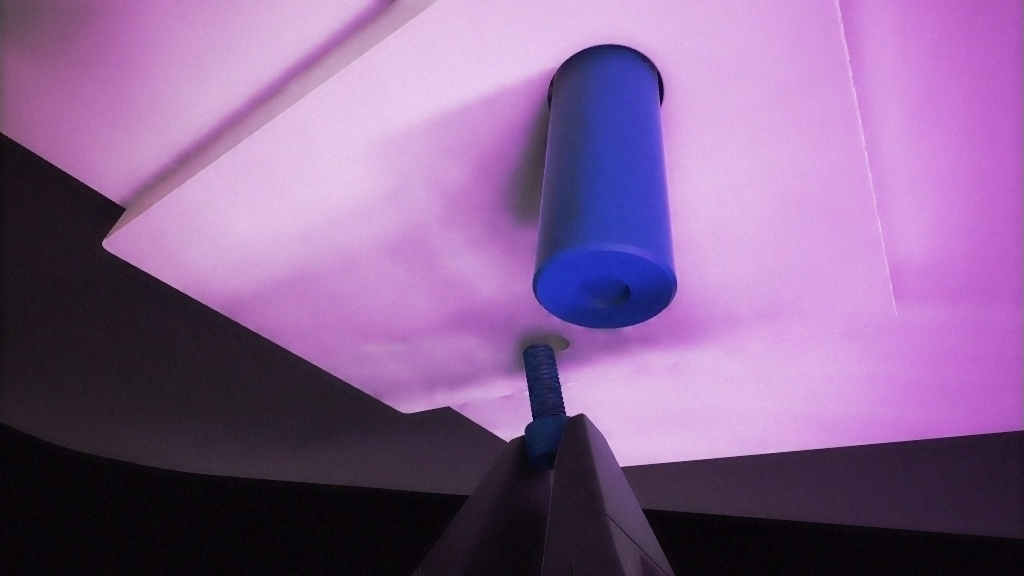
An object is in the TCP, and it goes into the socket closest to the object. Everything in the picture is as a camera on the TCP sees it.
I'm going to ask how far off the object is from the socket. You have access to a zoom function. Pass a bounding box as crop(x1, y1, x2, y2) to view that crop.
crop(420, 270, 630, 480)
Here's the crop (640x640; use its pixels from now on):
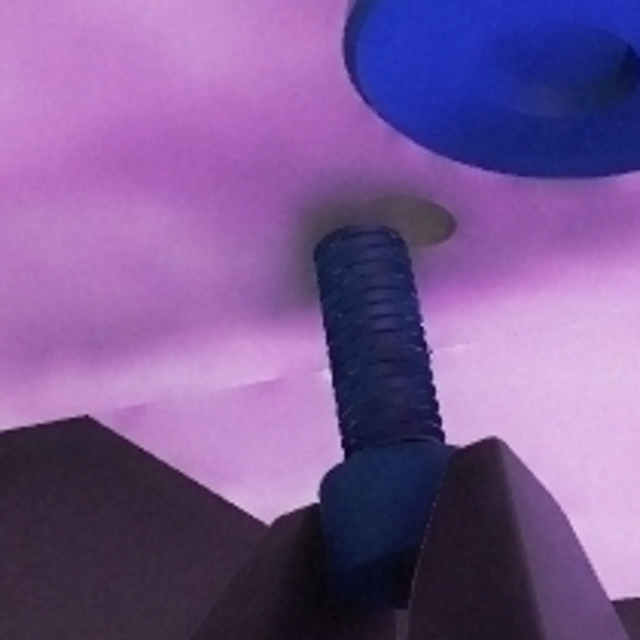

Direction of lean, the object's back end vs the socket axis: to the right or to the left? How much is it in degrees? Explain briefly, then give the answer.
Leading end at (360, 249)
20 mm back along its center line: (399, 477)
If it were straight, that would be at (339, 482)
The difference has a component of 59.4 px to the right
At about 13.39 px/mm, that's 59.4 / 13.39 = 4.4 mm
Its back end leans asin(4.4 / 20) = 13° that way, so its leading end points to the left
Answer: 13° right

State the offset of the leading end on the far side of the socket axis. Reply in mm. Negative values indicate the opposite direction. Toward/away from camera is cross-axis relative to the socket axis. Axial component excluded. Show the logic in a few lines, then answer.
Leading end at (360, 249), socket at (403, 224)
Gap along the axis ≈ 5.1 mm
Pushed straight in, it lands at (365, 195)
Its miss has a component of 25.4 px nearer to the camera
Scale that way ≈ 5.97 px/mm
Offset = 25.4 / 5.97 = 4.3 mm
Answer: -4.3

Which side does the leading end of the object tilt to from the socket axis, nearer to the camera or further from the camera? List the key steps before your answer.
If it were straight, the object would be seen about 61° from end-on
It's seen about 59° from end-on
Its back end leans 61 - 59 = 2° nearer to the camera, so its leading end points further from the camera
Answer: Further
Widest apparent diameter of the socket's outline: 102 px
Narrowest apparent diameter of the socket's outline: 51 px
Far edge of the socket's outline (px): (400, 249)
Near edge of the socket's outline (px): (405, 198)
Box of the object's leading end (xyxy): [312, 222, 407, 274]
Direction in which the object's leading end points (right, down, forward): [-0.12, -0.78, 0.62]
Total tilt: 13°
